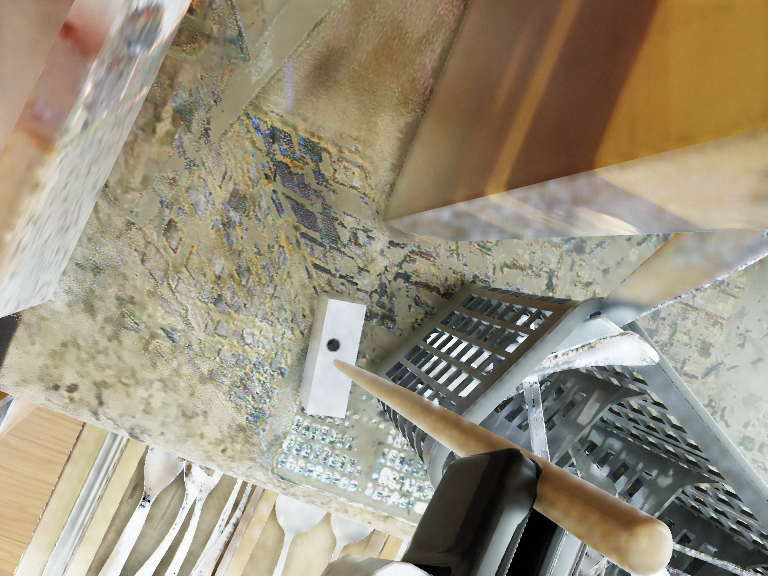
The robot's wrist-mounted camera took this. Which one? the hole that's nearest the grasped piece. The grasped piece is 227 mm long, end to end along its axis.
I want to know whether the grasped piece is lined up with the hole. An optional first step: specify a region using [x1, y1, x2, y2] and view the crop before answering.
[280, 310, 380, 410]
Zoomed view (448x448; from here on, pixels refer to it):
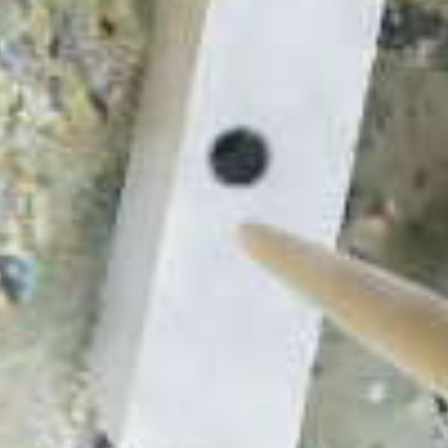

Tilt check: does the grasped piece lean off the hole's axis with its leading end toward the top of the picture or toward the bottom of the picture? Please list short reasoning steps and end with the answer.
Leading end at (250, 234)
50 mm back along its center line: (356, 298)
If it were straight, that would be at (333, 343)
The difference has a component of 43.7 px toward the top of the picture
At about 11.75 px/mm, that's 43.7 / 11.75 = 3.7 mm
Its back end leans asin(3.7 / 50) = 4° that way, so its leading end points toward the bottom of the picture
Answer: down

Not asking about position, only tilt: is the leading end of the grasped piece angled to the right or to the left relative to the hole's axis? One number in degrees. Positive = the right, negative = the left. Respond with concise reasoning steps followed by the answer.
Leading end at (250, 234)
50 mm back along its center line: (356, 298)
If it were straight, that would be at (333, 343)
The difference has a component of 23.6 px to the right
At about 11.77 px/mm, that's 23.6 / 11.77 = 2.0 mm
Its back end leans asin(2.0 / 50) = 2° that way, so its leading end points to the left
Answer: -2

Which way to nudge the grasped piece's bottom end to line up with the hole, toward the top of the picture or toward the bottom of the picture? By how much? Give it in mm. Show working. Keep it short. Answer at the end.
Leading end at (250, 234), hole at (239, 157)
Gap along the axis ≈ 28.2 mm
Pushed straight in, it lands at (214, 187)
Its miss has a component of 28.7 px toward the bottom of the picture
Scale that way ≈ 9.13 px/mm
Offset = 28.7 / 9.13 = 3.1 mm
Answer: 3.1 mm up

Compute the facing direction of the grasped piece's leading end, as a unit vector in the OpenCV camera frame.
[-0.24, 0.00, 0.97]

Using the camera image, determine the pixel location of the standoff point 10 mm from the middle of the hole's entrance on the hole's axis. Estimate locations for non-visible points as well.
(252, 172)

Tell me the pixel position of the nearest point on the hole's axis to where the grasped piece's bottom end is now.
(277, 202)
